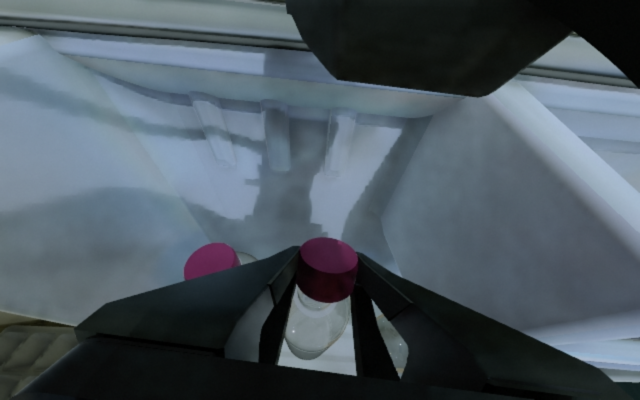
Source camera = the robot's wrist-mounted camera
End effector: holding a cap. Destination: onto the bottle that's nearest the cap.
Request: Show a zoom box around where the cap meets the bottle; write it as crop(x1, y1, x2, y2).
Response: crop(240, 210, 390, 360)
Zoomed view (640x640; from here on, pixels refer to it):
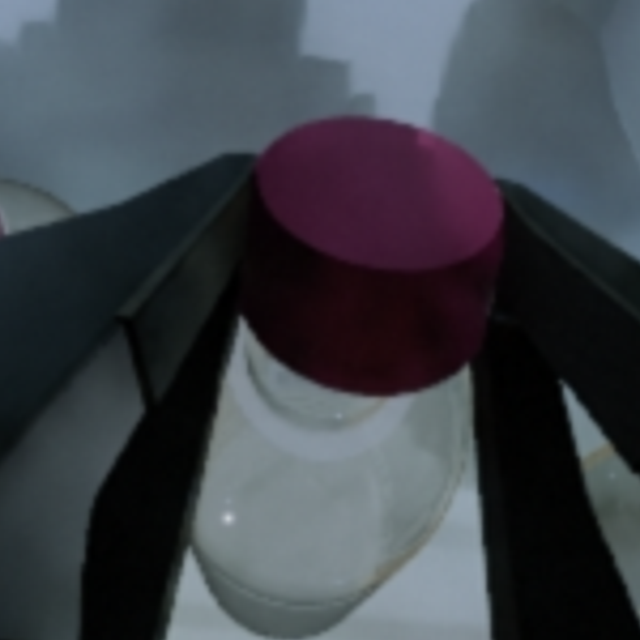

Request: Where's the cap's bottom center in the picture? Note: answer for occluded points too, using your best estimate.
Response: [361, 291]

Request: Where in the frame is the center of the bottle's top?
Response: [328, 324]

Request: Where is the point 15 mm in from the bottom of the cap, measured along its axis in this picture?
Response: [378, 189]

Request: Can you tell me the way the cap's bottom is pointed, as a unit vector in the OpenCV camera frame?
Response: [-0.13, 0.93, 0.34]

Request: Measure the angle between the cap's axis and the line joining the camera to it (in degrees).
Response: 48 deg

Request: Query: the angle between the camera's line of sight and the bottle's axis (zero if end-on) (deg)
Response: 18 deg

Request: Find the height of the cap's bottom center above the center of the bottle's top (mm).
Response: 28.1 mm

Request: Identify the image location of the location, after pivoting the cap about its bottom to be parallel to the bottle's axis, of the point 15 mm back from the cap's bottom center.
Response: [374, 240]

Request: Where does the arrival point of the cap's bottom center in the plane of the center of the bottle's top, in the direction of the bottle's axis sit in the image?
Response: [343, 361]

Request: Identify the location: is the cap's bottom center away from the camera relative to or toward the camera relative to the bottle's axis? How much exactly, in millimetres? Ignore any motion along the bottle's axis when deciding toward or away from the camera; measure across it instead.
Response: Toward, 4.5 mm

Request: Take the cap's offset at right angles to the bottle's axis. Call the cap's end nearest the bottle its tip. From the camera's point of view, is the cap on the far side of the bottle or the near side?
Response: The near side

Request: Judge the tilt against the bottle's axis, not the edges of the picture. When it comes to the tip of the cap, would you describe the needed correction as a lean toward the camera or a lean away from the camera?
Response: Away

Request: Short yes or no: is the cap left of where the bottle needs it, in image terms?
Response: No

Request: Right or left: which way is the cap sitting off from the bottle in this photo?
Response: right
